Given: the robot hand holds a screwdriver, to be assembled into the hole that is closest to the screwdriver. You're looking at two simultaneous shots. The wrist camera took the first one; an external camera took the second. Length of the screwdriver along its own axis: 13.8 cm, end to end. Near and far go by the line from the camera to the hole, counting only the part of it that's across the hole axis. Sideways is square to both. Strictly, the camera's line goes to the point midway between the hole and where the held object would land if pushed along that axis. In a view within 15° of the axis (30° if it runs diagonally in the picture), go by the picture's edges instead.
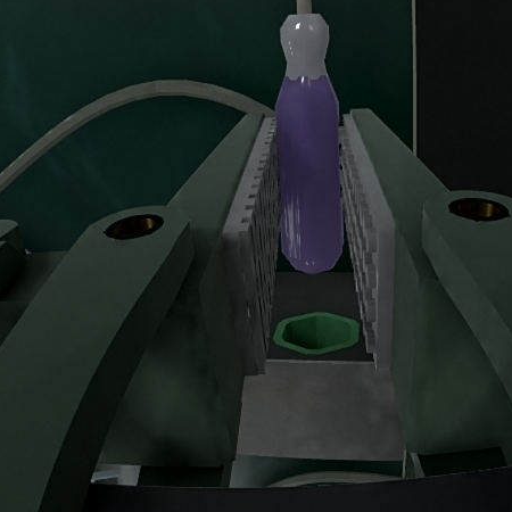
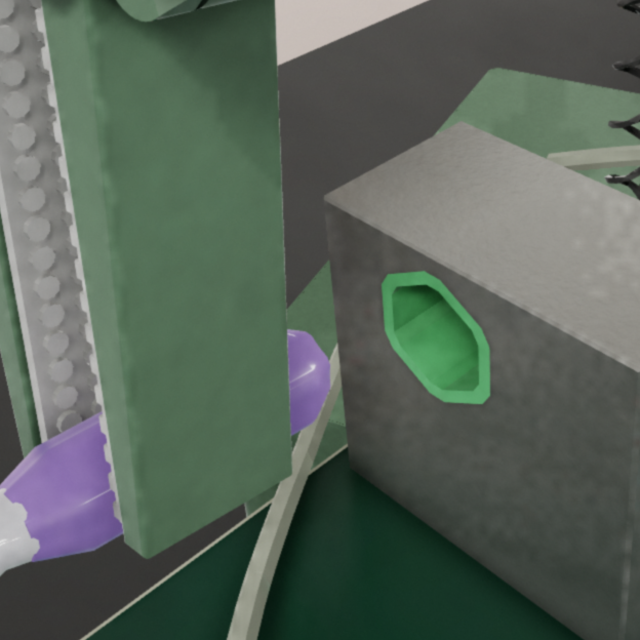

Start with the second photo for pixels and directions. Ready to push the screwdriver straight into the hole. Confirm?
No. Swing the screwdriver's rear end 3° toward the bottom of the picture and 4° away from the viewer, pivoting on its leading end. Move the screwdriver 8 mm toward the bottom of the picture and 7 mm away from the viewer. Then guide it straight in.
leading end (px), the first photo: [314, 264]
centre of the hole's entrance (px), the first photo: [316, 331]
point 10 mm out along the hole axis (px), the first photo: [315, 301]
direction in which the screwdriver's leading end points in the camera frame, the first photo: [0.02, 0.90, 0.43]
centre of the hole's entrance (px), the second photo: [434, 338]
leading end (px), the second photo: [309, 361]
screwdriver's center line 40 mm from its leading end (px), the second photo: [70, 494]
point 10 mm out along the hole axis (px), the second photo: [391, 368]
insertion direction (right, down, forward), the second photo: [0.69, -0.40, 0.61]
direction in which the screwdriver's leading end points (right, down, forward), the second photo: [0.69, -0.32, 0.65]
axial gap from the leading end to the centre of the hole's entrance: 25 mm
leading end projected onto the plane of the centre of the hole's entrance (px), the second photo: [426, 285]
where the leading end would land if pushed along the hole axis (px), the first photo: [317, 349]
